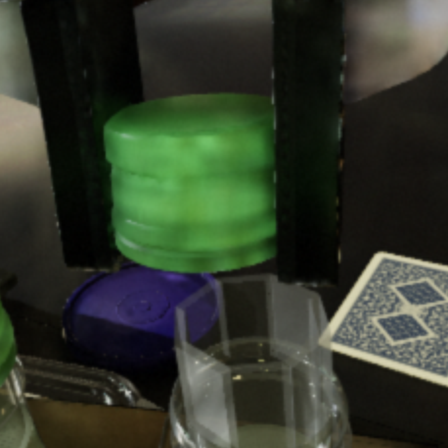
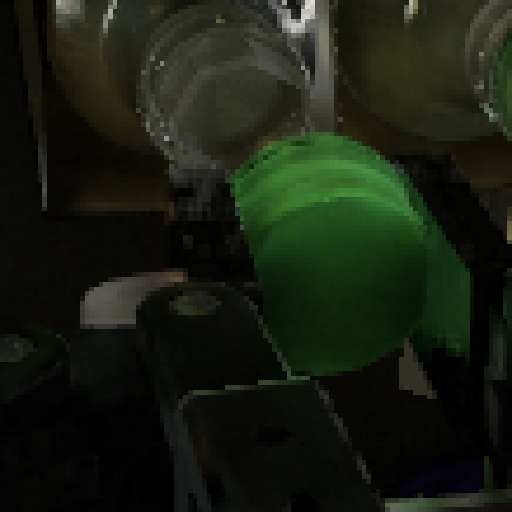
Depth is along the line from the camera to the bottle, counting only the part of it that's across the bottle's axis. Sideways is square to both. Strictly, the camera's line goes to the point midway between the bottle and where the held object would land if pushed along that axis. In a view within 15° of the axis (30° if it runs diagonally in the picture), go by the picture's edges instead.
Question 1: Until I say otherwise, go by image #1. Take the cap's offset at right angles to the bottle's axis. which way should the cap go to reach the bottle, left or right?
right
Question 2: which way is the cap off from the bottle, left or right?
left
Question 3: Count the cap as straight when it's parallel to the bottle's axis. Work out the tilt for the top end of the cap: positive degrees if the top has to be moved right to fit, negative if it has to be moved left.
-3°
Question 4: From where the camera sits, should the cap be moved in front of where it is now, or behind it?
in front
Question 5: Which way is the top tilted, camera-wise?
Away from the camera.
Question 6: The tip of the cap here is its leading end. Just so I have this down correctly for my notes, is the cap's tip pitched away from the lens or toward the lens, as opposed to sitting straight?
Toward
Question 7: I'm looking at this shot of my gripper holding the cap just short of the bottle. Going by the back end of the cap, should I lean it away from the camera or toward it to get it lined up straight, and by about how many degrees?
Toward the camera, 9°
